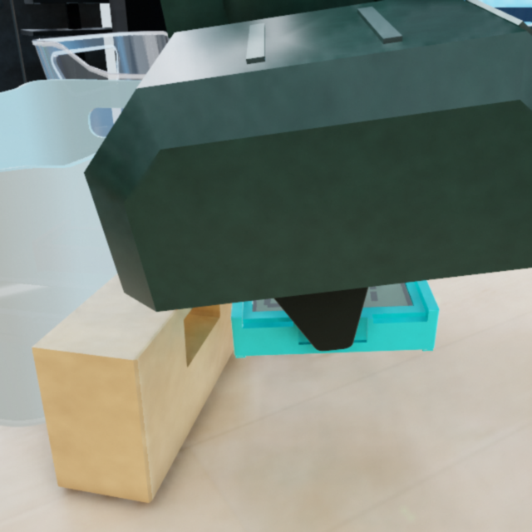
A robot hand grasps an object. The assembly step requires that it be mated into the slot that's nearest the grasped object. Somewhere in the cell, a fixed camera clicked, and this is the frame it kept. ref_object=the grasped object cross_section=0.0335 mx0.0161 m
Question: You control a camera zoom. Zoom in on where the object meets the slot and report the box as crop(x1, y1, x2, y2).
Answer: crop(140, 150, 470, 480)
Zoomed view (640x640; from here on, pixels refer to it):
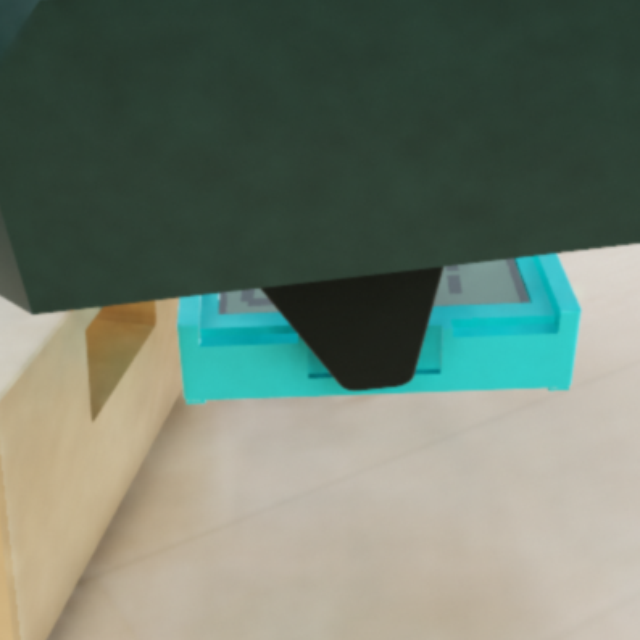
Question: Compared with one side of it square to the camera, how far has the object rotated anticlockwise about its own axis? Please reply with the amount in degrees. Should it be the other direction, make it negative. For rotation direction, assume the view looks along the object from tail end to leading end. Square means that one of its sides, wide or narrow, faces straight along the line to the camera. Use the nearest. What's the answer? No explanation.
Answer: 36
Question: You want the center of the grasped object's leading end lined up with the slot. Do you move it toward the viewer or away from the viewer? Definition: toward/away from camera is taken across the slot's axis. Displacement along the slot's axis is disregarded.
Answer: Toward
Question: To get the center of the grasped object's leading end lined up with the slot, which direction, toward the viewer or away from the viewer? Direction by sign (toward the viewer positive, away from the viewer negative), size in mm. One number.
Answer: 3.3
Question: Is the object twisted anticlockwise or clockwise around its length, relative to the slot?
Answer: Anticlockwise
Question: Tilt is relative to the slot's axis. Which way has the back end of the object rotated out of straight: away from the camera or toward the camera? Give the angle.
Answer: Away from the camera, 10°
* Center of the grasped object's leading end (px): x=184, y=305
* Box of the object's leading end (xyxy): [176, 213, 191, 406]
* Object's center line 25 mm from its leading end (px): x=331, y=299
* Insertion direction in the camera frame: [-0.97, -0.08, 0.21]
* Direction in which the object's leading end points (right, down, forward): [-1.00, 0.04, 0.02]
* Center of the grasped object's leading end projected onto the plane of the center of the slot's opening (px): x=133, y=299
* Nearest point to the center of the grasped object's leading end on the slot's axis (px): x=176, y=332
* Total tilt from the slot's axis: 13 degrees
